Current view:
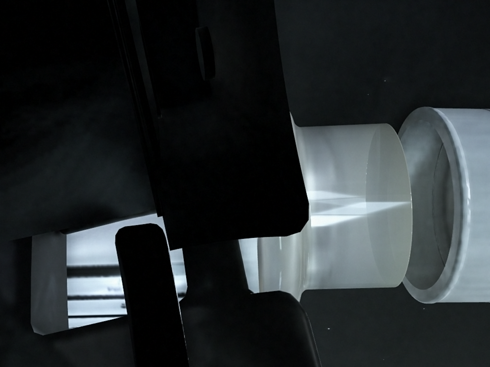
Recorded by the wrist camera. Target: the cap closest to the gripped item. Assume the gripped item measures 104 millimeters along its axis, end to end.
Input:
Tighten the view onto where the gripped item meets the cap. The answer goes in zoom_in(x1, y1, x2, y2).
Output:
zoom_in(210, 50, 490, 330)
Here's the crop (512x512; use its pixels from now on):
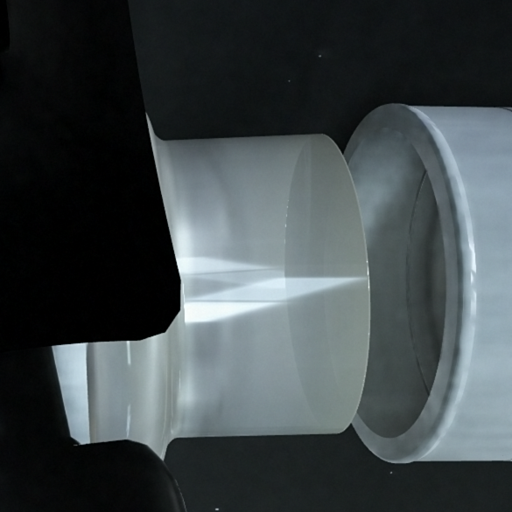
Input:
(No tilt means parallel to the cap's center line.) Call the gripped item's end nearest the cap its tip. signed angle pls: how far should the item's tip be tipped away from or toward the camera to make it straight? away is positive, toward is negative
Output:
+2°
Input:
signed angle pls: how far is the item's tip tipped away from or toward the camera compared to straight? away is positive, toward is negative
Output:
-2°
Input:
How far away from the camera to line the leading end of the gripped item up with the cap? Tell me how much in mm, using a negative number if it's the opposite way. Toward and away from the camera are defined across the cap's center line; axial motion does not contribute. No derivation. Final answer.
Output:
-2.9
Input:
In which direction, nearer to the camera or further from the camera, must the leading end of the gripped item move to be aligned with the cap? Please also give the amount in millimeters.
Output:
nearer, 2.9 mm
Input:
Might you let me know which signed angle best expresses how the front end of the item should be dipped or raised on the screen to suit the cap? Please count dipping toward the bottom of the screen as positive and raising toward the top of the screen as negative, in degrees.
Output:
+2°
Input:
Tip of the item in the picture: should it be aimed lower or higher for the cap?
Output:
lower
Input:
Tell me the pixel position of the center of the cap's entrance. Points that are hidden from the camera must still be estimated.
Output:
[376, 281]
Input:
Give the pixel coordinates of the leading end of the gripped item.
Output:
[320, 282]
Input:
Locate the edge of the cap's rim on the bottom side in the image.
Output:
[379, 436]
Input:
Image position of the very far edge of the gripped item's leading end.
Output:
[286, 281]
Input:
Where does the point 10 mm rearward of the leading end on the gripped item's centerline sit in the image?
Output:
[235, 285]
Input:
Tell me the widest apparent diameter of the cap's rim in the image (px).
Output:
309 px
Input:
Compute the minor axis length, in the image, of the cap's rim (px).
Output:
117 px
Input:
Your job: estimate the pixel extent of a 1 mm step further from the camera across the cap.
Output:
3.3
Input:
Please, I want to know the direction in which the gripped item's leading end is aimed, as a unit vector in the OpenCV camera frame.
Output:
[1.00, -0.04, -0.05]
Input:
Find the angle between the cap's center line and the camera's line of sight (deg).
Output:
70°
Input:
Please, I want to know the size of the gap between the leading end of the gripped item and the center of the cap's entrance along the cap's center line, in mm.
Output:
5.5 mm
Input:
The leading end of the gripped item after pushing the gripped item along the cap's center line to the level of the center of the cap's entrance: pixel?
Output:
[367, 282]
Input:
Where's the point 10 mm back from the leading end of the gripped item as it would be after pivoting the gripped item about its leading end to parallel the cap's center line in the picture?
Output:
[235, 281]
